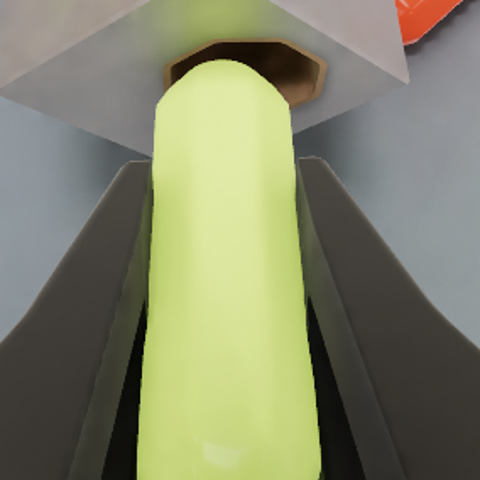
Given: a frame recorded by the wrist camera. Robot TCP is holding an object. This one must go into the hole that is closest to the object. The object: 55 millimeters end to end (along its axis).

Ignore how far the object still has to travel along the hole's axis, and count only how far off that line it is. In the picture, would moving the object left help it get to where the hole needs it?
No
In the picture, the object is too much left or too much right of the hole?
Too much left
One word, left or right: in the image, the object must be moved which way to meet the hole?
right
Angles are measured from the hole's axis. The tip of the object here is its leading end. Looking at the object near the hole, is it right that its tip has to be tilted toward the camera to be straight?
Yes
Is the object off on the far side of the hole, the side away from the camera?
No
